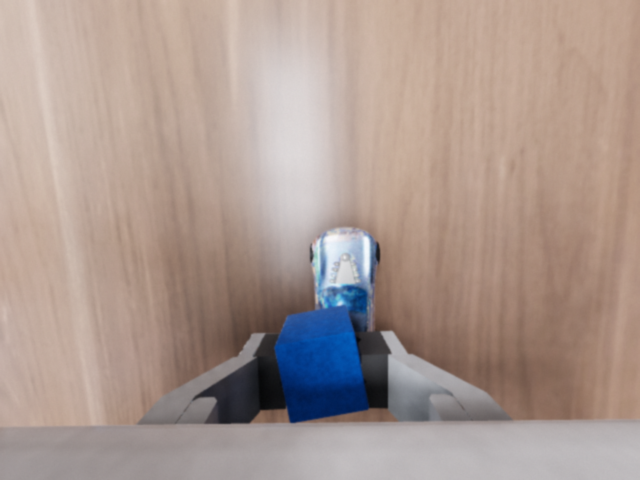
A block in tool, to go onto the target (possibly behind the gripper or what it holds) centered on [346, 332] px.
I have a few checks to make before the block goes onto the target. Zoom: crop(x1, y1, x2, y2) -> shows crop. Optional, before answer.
crop(240, 260, 390, 410)
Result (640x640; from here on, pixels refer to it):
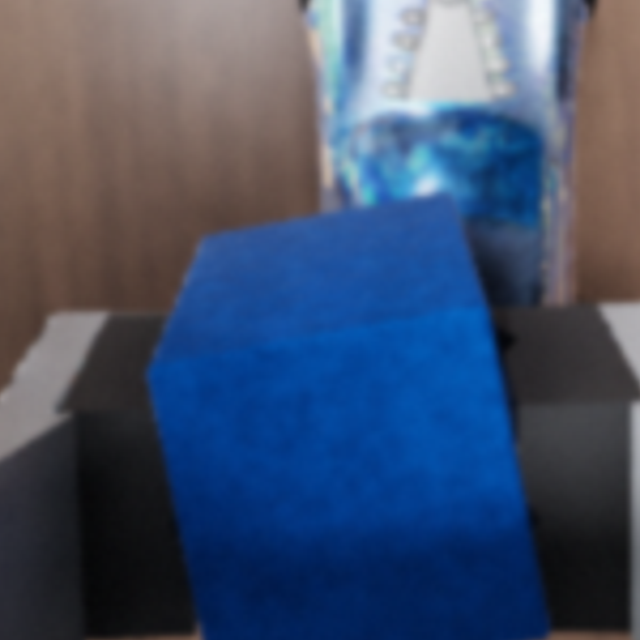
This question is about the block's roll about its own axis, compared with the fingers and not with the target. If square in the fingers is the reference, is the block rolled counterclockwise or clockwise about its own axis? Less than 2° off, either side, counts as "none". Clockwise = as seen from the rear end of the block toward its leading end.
Counterclockwise
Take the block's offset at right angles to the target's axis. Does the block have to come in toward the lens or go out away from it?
out
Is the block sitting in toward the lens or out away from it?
in
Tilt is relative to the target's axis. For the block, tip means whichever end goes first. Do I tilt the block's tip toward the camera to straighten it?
Yes.
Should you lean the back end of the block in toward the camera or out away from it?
away
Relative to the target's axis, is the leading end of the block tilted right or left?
Left
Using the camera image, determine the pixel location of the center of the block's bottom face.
[350, 334]
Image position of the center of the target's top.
[452, 309]
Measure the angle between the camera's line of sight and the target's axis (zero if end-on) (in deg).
30°
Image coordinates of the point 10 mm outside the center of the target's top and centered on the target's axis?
[457, 365]
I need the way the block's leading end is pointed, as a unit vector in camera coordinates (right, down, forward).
[0.01, -0.04, 1.00]
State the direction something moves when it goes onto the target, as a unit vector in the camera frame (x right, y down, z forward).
[0.07, -0.11, 0.99]
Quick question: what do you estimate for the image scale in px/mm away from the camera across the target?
8.9
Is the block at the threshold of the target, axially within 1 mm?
No
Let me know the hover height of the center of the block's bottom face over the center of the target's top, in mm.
7.9 mm
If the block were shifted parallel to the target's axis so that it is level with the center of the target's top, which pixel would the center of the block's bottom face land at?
[354, 292]
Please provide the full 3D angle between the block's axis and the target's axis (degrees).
5°
